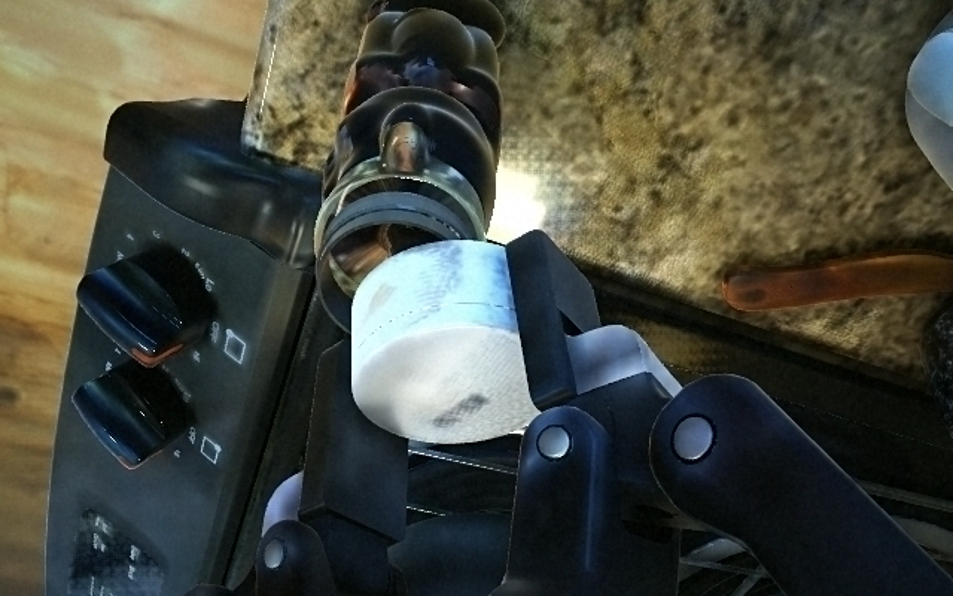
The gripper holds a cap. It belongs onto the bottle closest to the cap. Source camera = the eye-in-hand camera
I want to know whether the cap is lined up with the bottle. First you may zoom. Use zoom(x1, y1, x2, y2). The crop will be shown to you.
zoom(320, 140, 740, 560)
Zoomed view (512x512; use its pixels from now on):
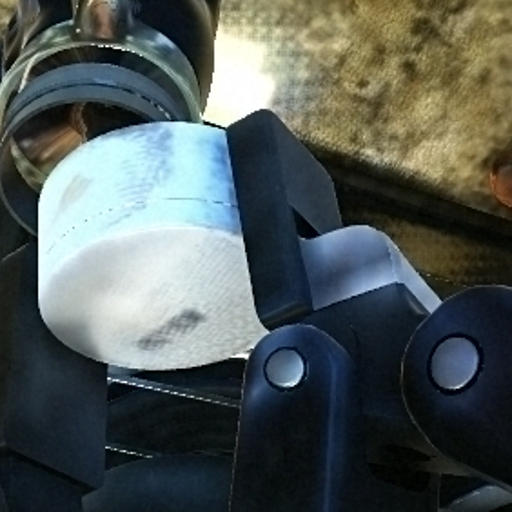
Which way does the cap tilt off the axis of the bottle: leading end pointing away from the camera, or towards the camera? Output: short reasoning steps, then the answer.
Leading end at [164, 209]
10 mm back along its center line: [167, 258]
If it were straight, that would be at [163, 248]
The difference has a component of 10.1 px away from the camera
At about 4.87 px/mm, that's 10.1 / 4.87 = 2.1 mm
Its tail end leans asin(2.1 / 10) = 12° that way, so its leading end points towards the camera
So: Towards
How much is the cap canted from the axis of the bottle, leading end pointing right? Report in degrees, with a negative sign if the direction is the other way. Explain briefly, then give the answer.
Leading end at [164, 209]
10 mm back along its center line: [167, 258]
If it were straight, that would be at [163, 248]
The difference has a component of 5.8 px right
At about 6.36 px/mm, that's 5.8 / 6.36 = 0.9 mm
Its tail end leans asin(0.9 / 10) = 5° that way, so its leading end points left
So: -5
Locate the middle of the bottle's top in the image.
[91, 180]
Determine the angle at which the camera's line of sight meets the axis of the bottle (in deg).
36 deg
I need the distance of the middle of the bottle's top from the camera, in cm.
14.8 cm
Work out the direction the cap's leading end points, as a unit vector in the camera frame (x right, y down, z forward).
[-0.08, -0.75, 0.66]
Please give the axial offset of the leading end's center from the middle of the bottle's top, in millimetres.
7.6 mm
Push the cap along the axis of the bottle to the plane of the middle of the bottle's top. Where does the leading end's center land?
[164, 183]
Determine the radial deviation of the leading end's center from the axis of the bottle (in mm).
12.5 mm
